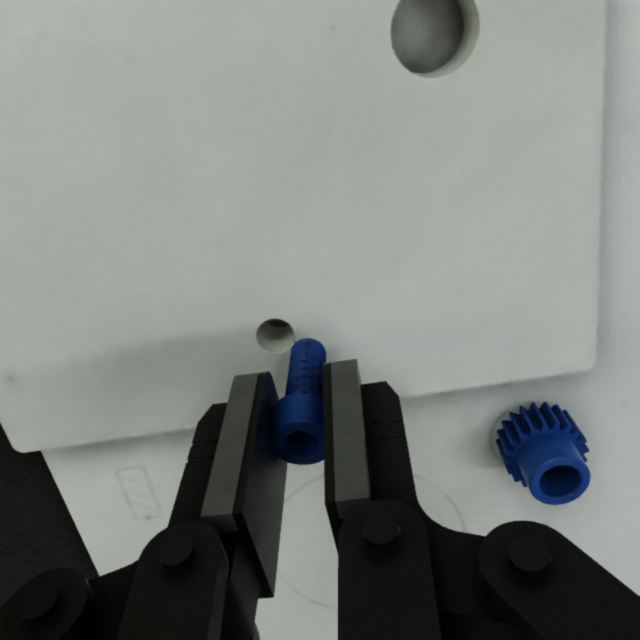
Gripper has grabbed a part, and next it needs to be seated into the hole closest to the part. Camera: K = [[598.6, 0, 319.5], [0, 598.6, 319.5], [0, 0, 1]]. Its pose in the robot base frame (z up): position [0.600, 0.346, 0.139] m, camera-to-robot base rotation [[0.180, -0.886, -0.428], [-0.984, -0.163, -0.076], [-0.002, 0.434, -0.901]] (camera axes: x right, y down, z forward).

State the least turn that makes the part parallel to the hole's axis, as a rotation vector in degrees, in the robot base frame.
[-1, 12, 0]

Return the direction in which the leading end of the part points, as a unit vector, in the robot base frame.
[0.21, 0.01, -0.98]

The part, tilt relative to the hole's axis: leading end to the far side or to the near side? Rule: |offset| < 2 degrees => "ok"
near side

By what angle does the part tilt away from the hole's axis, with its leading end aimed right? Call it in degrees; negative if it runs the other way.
0.2

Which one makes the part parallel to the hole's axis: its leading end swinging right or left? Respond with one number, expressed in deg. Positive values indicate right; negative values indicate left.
-0.2

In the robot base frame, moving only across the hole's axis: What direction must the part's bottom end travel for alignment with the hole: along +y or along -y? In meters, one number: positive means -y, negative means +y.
-0.008

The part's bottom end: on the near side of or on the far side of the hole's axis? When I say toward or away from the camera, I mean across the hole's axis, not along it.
far side

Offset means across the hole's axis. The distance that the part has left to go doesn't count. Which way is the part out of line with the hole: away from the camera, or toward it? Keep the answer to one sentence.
It is out of line away from the camera.

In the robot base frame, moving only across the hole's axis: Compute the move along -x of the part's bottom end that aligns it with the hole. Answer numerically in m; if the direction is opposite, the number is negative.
0.000

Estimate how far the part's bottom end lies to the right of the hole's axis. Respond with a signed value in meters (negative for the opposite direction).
0.008

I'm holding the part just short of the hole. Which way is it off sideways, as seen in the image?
Right.

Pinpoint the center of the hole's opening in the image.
(275, 336)

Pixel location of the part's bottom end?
(308, 351)

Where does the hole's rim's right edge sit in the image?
(294, 338)

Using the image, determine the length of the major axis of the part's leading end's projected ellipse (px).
36 px

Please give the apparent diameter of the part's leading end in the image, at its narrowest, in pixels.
27 px

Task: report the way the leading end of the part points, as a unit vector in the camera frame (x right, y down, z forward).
[0.03, -0.61, 0.79]

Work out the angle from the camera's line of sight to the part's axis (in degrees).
40.8 degrees

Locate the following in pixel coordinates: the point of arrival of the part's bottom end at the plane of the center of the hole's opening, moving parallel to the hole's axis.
(309, 342)

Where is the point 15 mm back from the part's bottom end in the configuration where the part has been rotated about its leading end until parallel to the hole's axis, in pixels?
(307, 386)
